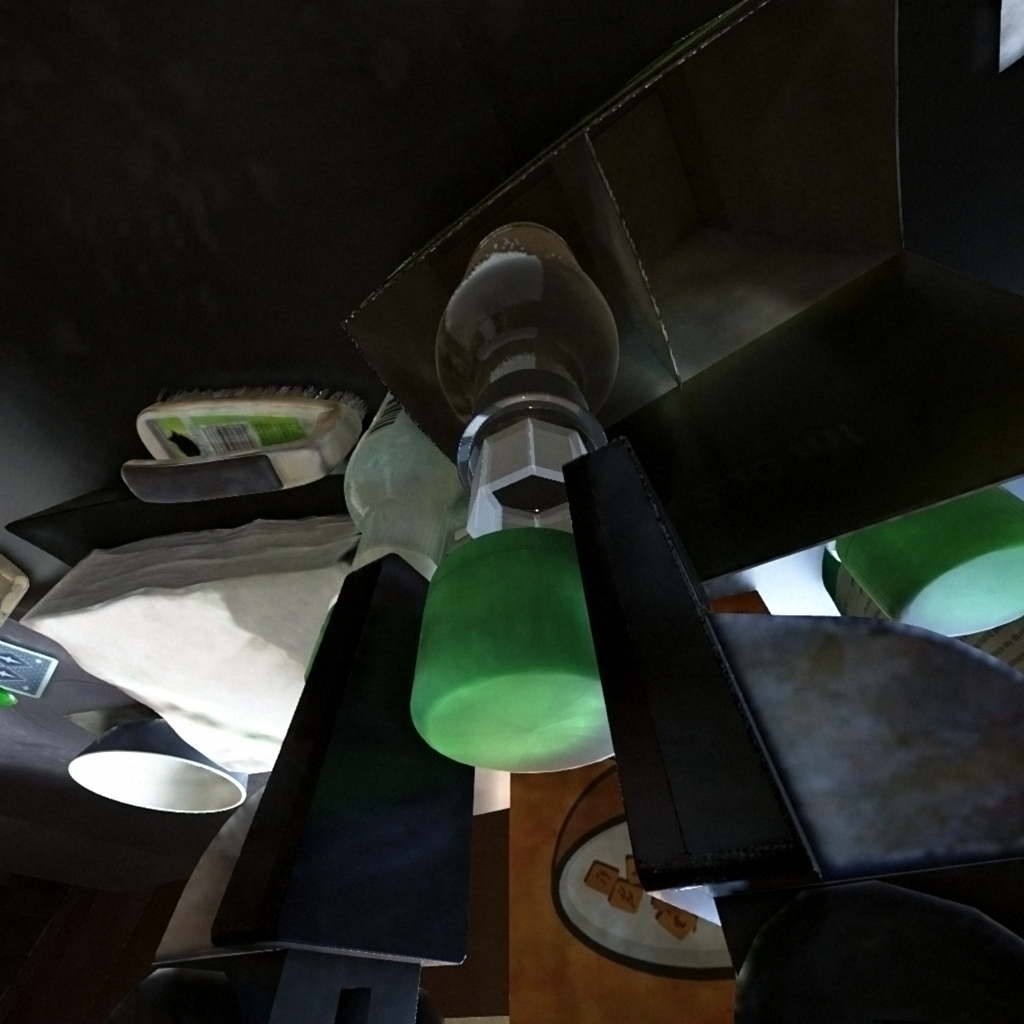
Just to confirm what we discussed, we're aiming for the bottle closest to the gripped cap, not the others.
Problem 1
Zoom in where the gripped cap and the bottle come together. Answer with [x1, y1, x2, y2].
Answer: [310, 290, 770, 750]
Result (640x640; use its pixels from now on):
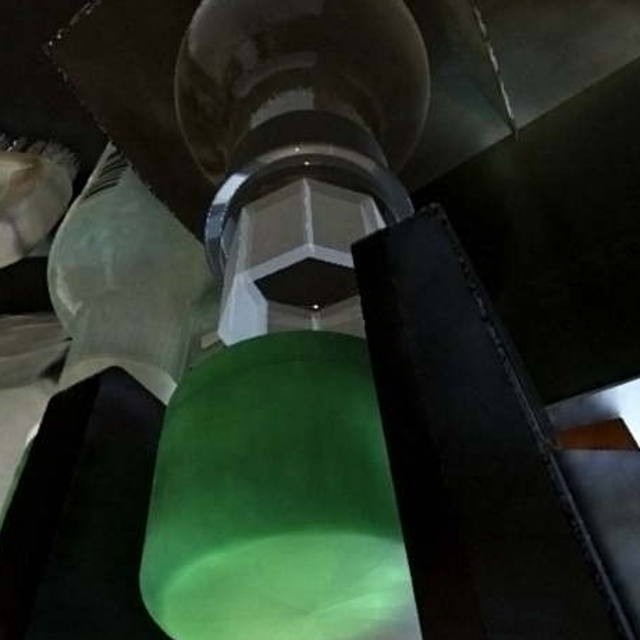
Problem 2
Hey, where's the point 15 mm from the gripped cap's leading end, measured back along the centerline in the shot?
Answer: (309, 585)
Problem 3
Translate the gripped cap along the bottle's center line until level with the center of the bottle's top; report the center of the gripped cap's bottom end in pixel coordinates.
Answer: (298, 353)
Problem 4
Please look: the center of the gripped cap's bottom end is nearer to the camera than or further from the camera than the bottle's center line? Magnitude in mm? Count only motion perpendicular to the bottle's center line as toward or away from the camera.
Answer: Further, 4 mm
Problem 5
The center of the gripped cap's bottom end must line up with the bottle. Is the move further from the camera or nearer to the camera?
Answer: Nearer
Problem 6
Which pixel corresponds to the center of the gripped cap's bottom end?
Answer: (301, 429)
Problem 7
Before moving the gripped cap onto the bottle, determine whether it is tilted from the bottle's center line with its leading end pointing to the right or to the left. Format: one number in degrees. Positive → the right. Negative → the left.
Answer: -1
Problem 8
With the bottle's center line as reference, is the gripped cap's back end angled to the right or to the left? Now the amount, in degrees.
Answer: Right, 1°
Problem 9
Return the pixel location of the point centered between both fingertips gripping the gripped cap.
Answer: (283, 370)
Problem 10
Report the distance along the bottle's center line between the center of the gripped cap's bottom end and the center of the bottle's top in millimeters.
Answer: 11 mm
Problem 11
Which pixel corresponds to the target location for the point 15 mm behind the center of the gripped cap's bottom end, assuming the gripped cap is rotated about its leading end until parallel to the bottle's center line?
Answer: (306, 584)
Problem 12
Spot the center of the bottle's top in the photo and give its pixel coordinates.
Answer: (315, 327)
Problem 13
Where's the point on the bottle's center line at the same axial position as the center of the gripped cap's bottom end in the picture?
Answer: (320, 402)
